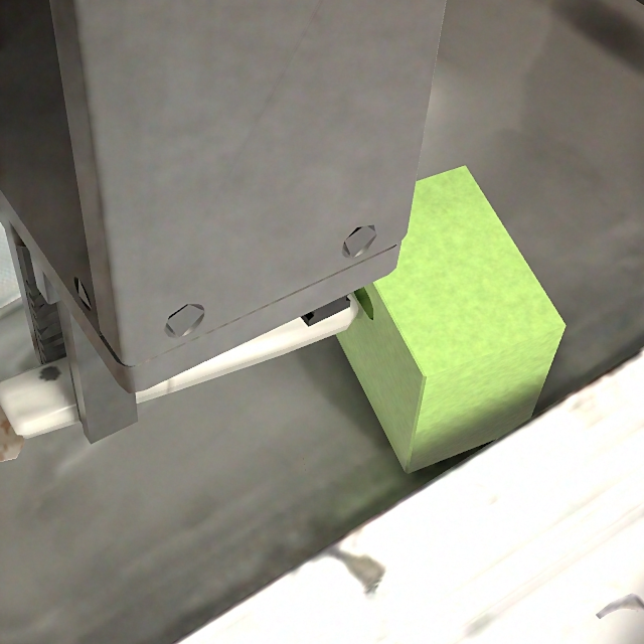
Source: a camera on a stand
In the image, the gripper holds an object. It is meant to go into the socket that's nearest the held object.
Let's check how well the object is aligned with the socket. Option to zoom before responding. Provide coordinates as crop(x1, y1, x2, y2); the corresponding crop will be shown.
crop(260, 180, 410, 330)
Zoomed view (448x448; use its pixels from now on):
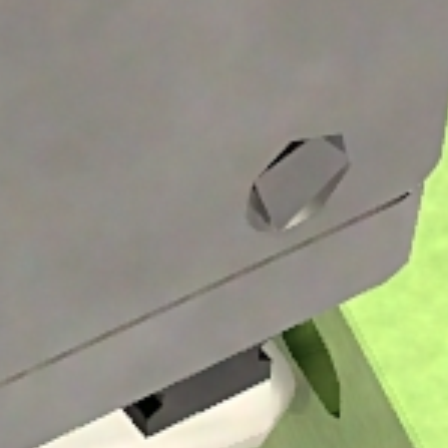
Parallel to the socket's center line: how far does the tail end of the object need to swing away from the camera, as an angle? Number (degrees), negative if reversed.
15
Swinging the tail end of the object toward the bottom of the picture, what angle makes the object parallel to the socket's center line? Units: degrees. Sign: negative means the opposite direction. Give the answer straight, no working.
0
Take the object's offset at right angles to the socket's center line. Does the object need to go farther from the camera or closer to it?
Closer to the camera, by 2 mm.
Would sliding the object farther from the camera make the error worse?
Yes
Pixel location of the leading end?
(261, 340)
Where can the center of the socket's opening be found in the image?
(293, 320)
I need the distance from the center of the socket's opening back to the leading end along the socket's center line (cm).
0.3 cm
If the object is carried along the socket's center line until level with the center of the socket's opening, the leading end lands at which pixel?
(291, 330)
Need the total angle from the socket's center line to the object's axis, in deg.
15°
